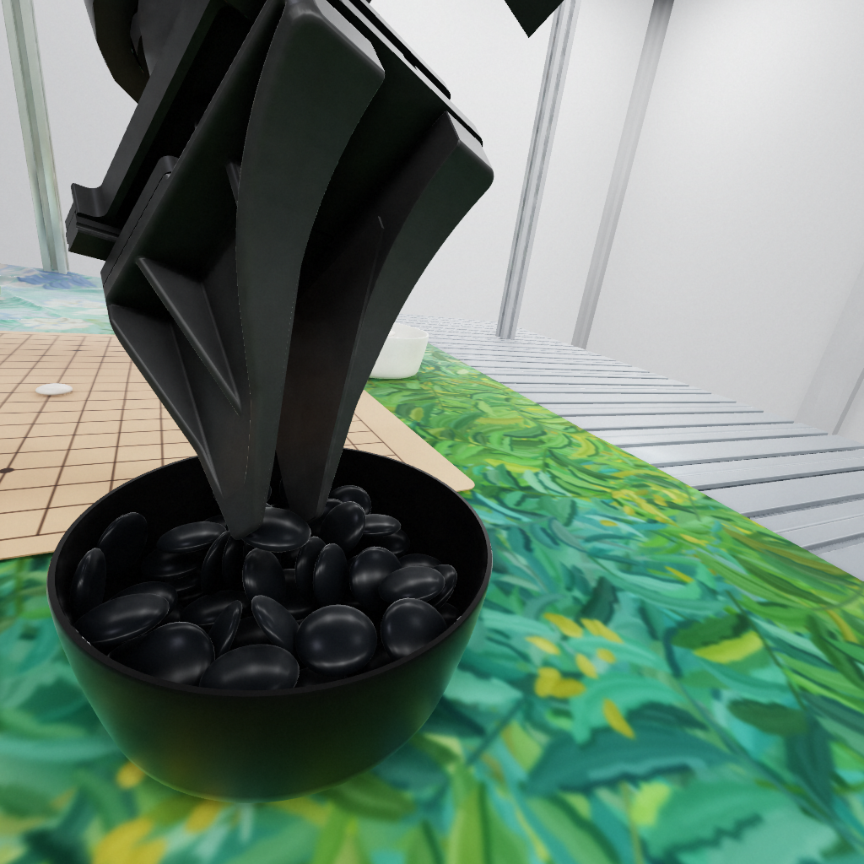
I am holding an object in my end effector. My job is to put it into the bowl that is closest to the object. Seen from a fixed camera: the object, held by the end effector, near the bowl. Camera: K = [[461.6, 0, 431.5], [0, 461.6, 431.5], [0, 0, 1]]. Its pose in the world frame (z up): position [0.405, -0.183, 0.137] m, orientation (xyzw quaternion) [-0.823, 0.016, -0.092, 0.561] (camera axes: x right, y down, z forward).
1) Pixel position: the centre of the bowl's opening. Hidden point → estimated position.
[298, 521]
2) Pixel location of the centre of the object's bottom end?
[273, 532]
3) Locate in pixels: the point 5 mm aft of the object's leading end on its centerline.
[276, 518]
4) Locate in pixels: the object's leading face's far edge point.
[274, 513]
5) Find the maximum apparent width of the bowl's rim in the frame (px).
431
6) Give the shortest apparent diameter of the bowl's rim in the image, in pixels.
241
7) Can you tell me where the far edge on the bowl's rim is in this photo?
[297, 445]
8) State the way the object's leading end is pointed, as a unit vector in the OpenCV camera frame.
[-0.30, 0.91, 0.29]
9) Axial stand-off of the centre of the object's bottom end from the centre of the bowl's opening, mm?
3.0 mm
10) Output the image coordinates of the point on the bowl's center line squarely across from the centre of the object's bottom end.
[299, 514]
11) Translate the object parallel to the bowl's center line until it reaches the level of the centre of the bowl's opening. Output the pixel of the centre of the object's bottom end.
[273, 540]
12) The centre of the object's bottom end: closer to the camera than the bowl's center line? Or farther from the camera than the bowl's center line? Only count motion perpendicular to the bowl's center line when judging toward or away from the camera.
closer
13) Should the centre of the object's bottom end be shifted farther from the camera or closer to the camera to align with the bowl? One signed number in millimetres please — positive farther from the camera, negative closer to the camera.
10.2
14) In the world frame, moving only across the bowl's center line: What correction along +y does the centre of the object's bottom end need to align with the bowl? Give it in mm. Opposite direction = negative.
11.2
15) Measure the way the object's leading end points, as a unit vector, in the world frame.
[-0.18, -0.03, -0.98]
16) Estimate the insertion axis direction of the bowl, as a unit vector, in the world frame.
[0.00, 0.00, -1.00]
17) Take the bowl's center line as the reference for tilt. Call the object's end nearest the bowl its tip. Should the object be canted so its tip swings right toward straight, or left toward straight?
Right
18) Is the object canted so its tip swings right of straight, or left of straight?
Left
